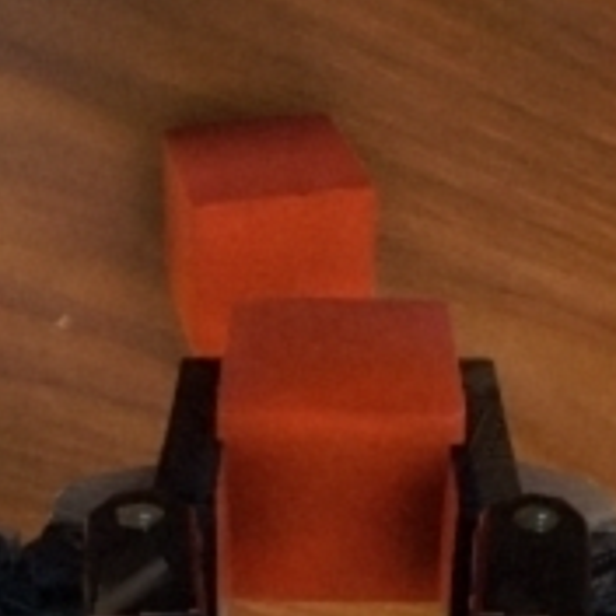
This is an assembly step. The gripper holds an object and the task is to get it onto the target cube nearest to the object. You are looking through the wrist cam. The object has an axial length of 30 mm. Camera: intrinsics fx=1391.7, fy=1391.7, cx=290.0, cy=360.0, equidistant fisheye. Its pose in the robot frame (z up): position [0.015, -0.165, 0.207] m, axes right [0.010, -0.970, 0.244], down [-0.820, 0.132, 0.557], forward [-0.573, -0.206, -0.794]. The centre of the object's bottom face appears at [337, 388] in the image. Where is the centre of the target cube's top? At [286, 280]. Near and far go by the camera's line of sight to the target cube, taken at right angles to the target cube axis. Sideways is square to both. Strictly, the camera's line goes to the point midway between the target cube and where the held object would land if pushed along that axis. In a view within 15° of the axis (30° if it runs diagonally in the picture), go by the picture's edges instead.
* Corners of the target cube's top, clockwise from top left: [191, 206], [379, 185], [371, 347], [197, 371]
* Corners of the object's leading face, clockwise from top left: [230, 294], [448, 298], [435, 475], [233, 471]
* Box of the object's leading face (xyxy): [230, 294, 448, 475]
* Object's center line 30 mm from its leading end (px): [338, 515]
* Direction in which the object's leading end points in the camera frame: [0.02, -0.49, 0.87]
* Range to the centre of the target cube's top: 21.5 cm
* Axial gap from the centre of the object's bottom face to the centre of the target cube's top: 28 mm
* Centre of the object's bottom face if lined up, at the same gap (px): [335, 384]
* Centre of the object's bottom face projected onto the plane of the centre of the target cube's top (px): [287, 283]

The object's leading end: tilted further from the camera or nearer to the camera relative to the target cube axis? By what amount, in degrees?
Further, 11°

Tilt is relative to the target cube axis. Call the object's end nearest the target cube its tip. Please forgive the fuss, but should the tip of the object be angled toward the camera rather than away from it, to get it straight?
Yes

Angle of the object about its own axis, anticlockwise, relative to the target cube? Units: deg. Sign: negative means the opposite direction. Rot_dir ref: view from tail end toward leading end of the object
0

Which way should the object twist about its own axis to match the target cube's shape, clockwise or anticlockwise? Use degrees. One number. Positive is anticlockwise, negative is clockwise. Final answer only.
0

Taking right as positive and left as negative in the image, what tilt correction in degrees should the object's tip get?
-12°

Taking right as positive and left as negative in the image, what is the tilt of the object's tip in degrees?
12°

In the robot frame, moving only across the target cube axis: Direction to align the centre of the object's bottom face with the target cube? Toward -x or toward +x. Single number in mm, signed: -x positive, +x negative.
-1

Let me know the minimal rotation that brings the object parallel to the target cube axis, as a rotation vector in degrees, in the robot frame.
[16, -5, 0]

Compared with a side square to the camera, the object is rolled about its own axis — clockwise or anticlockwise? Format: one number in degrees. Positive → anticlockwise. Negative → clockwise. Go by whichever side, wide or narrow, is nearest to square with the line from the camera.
-2

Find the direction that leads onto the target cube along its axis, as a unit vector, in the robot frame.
[0.00, 0.00, -1.00]

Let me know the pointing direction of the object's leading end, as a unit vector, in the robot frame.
[-0.09, -0.27, -0.96]
